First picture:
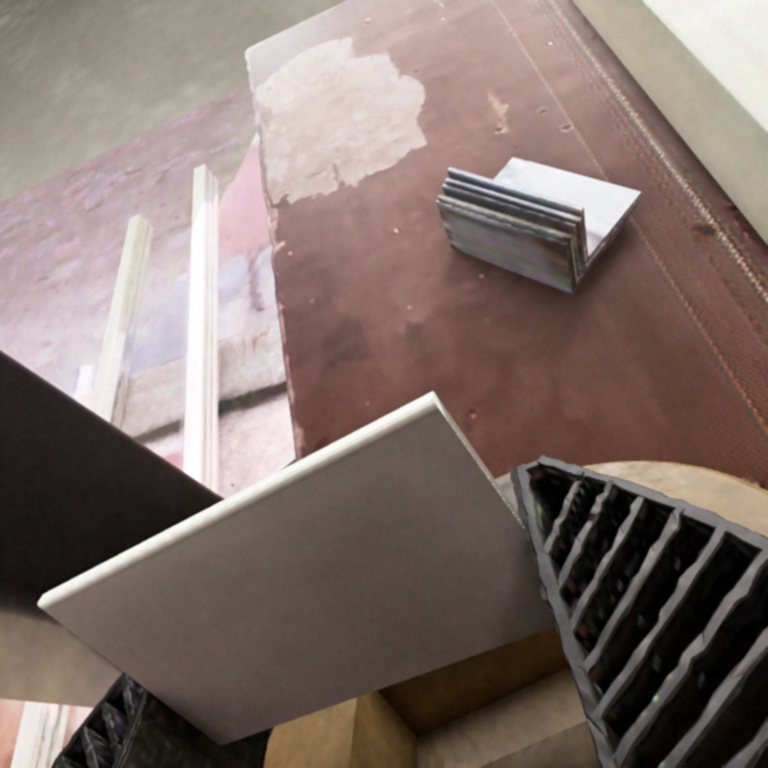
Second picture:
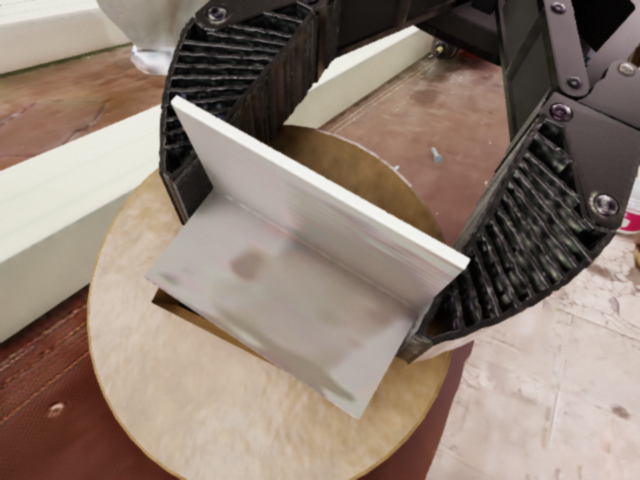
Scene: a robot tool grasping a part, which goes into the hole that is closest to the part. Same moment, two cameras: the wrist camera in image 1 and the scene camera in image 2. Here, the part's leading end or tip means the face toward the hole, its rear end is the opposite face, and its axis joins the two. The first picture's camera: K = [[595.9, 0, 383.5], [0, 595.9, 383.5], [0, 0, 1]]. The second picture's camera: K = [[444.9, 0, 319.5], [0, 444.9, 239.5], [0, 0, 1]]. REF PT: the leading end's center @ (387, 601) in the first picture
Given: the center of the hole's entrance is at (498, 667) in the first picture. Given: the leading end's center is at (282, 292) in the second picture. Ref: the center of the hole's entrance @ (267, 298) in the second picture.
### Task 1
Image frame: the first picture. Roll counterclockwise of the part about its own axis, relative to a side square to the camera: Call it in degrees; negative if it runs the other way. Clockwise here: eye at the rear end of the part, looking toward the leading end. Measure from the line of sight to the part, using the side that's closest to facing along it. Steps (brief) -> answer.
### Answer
Across its leading end, its midline runs from (245, 659) to (559, 531)
Square to the camera, that would run from (244, 749) to (512, 473)
So it's rolled about 34° clockwise
=> -34
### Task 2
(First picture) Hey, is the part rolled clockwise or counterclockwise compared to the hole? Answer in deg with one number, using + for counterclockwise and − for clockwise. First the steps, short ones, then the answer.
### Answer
Across its leading end, its midline runs from (245, 659) to (559, 531)
Matched to the hole, that would run from (241, 675) to (554, 516)
So it's rolled about 6° clockwise
=> -6
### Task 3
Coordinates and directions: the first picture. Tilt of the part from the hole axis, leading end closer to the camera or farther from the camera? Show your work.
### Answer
If it were straight, the part would be seen about 60° from end-on
It's seen about 51° from end-on
Its rear end leans 60 - 51 = 9° closer to the camera, so its leading end points farther from the camera
=> Farther
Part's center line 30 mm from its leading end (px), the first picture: (268, 469)
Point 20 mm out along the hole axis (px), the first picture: (434, 582)
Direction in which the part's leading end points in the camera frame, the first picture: [0.54, 0.74, 0.40]
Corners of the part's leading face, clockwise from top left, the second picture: (220, 185), (422, 305), (358, 420), (146, 279)
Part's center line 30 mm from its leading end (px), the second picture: (268, 251)
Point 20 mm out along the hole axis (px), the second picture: (253, 293)
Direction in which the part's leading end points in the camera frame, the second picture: [0.00, 0.34, 0.94]
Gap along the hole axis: 22.9 mm
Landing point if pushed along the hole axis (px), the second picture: (294, 298)
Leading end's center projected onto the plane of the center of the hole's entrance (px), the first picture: (465, 699)
